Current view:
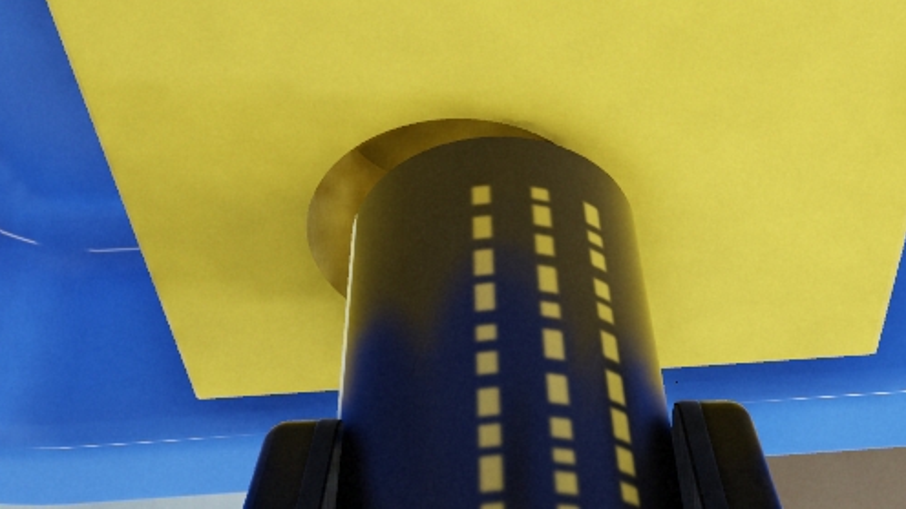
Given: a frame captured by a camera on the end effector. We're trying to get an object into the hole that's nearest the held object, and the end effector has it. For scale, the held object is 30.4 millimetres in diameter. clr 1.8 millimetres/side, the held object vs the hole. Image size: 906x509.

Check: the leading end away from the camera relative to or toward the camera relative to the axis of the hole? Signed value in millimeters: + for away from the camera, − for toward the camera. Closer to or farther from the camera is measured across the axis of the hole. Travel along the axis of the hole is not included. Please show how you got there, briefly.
Leading end at (494,237), hole at (458,235)
Gap along the axis ≈ 4.6 mm
Pushed straight in, it lands at (493,208)
Its miss has a component of 26.3 px toward the camera
Scale that way ≈ 6.4 px/mm
Offset = 26.3 / 6.4 = 4.1 mm
=> -4.1

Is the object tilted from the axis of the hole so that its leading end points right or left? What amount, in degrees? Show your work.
Leading end at (494,237)
30 mm back along its center line: (506,476)
If it were straight, that would be at (503,474)
The difference has a component of 2.8 px right
At about 11.25 px/mm, that's 2.8 / 11.25 = 0.2 mm
Its back end leans asin(0.2 / 30) = 0° that way
=> 0°

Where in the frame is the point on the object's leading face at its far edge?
(495,328)

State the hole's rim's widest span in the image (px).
301 px

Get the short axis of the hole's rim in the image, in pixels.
214 px

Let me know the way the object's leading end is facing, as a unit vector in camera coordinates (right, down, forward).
[-0.08, -0.67, 0.73]
